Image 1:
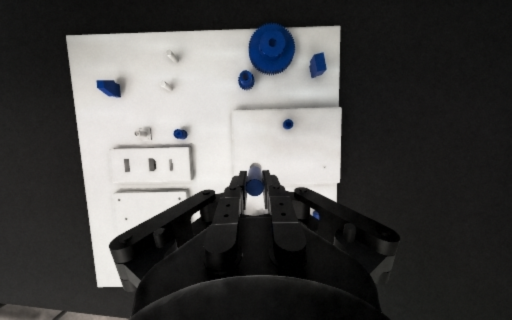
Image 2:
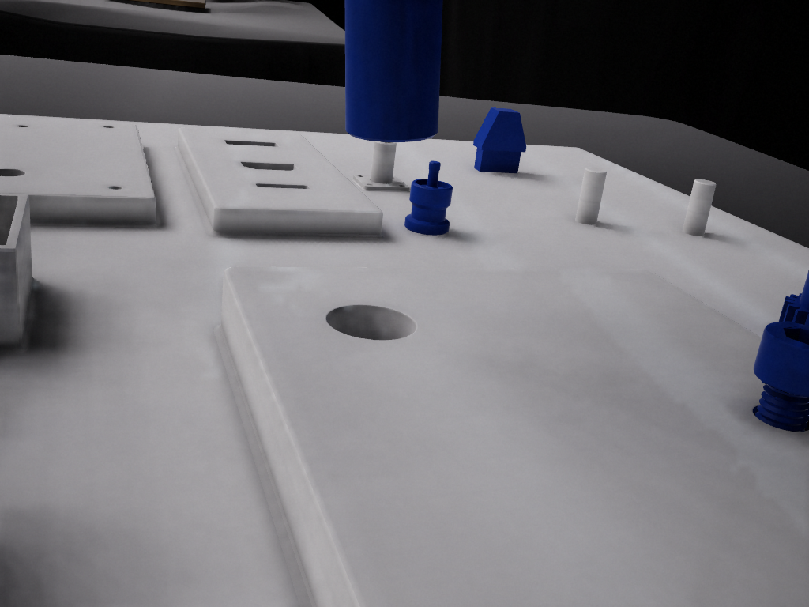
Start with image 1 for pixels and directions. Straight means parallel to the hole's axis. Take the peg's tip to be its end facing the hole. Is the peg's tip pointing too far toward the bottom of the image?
No
